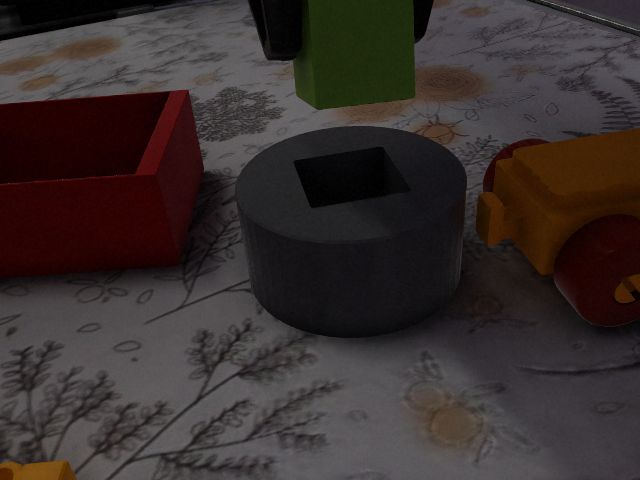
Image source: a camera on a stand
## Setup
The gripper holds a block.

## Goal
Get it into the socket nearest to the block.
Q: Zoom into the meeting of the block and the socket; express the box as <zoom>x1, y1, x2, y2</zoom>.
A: <zoom>180, 0, 550, 370</zoom>
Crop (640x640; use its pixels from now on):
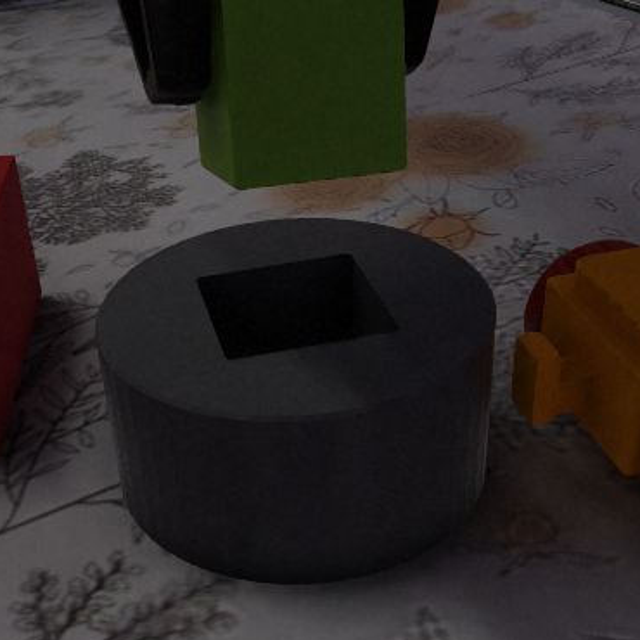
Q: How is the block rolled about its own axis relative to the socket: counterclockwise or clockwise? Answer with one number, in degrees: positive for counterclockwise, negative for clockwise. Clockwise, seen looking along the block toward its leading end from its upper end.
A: +2
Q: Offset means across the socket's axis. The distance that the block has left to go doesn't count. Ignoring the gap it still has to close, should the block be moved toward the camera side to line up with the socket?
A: No
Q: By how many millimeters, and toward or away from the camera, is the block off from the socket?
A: 2 mm toward the camera.
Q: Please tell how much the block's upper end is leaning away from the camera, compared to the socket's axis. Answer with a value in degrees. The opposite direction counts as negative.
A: +14
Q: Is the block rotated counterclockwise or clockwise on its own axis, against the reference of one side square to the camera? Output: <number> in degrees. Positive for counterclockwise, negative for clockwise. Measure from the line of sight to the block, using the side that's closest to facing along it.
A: +15
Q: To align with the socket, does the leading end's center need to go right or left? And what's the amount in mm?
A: left, 2 mm
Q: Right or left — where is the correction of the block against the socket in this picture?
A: Left
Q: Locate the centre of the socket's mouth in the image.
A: (292, 302)
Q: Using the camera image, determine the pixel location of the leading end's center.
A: (299, 169)
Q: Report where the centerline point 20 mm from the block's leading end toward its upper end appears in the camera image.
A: (290, 26)
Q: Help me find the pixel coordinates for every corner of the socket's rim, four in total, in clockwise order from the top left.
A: (194, 277), (350, 252), (401, 330), (226, 360)
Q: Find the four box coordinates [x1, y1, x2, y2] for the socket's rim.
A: [194, 252, 401, 360]
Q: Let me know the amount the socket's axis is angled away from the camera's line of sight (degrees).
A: 60°
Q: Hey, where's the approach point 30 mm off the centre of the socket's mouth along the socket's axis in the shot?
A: (283, 122)
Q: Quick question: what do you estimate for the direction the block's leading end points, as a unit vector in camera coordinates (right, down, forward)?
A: [0.08, 0.93, 0.36]
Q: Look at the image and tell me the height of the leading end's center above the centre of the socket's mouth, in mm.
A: 24 mm
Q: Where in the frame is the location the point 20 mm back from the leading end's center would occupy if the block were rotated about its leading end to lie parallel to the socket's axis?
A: (293, 32)
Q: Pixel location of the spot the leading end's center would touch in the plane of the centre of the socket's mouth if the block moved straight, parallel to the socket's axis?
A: (304, 308)
